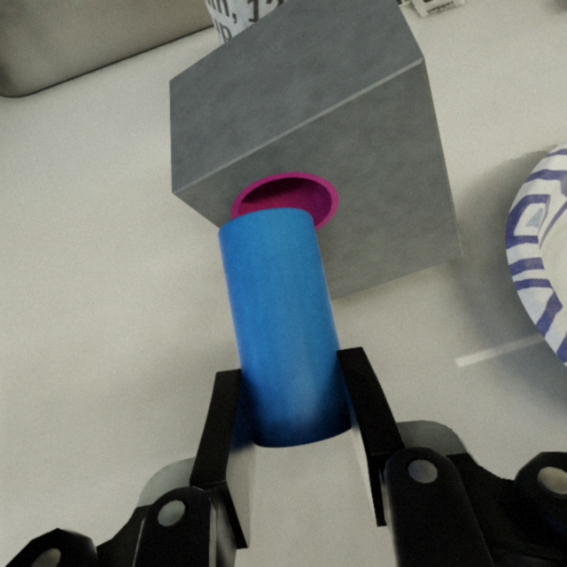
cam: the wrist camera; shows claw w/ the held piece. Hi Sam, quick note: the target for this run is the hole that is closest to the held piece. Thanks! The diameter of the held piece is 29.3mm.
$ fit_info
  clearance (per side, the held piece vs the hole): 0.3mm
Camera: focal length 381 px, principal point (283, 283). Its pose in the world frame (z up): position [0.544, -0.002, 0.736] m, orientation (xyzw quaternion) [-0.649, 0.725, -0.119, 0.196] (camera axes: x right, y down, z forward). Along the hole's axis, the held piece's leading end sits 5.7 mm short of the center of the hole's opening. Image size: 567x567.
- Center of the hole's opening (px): (285, 210)
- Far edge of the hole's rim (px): (288, 236)
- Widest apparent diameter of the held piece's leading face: 97 px
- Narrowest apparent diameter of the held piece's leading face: 32 px
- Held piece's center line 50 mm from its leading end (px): (297, 392)
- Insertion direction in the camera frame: [-0.15, -0.88, 0.44]
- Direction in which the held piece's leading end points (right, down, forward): [-0.19, -0.97, 0.17]
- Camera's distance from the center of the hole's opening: 12.3 cm
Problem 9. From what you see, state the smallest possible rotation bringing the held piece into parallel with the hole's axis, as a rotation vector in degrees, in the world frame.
[-1, 17, -1]
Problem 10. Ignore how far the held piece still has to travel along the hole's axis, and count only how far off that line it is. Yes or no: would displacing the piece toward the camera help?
No
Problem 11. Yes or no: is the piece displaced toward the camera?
Yes
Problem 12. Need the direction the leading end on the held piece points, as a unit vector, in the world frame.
[0.96, 0.08, 0.28]
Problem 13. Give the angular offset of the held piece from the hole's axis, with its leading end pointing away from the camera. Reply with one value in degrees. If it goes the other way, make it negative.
-16
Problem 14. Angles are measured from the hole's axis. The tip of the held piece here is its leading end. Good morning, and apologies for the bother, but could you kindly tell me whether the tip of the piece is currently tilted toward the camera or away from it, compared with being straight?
Toward
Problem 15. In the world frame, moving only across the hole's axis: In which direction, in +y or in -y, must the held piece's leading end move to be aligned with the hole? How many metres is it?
-y, 0.0069 m
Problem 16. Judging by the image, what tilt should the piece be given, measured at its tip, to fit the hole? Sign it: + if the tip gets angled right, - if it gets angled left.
2°
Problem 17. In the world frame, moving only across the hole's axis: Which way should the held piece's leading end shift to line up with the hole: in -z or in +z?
-z
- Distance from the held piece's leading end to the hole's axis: 0.0073 m
